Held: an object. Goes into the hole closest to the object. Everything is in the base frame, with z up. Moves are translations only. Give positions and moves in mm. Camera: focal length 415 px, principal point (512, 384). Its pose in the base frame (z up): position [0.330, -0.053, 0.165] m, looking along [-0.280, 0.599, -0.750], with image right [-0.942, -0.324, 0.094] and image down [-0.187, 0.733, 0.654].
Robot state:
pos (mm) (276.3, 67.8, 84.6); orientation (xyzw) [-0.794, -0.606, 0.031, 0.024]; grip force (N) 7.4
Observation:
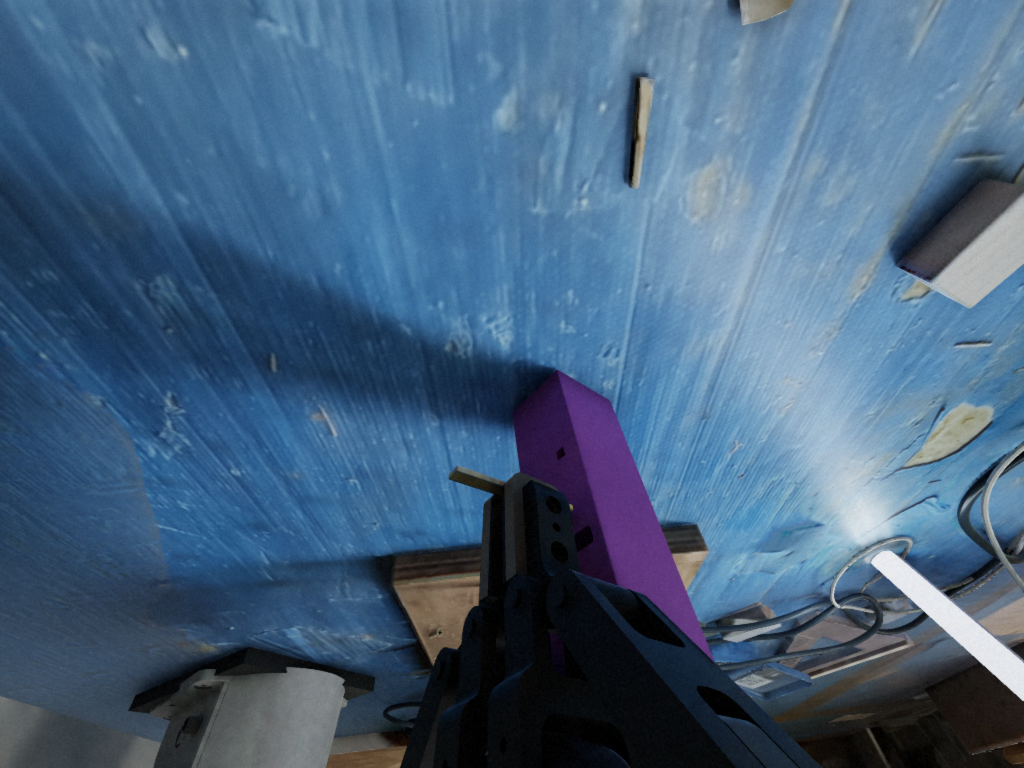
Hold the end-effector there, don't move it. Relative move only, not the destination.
(0.0, 0.0, 0.0)

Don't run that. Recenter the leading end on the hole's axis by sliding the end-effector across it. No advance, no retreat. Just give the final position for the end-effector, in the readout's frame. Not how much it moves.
(276.0, 66.9, 96.6)
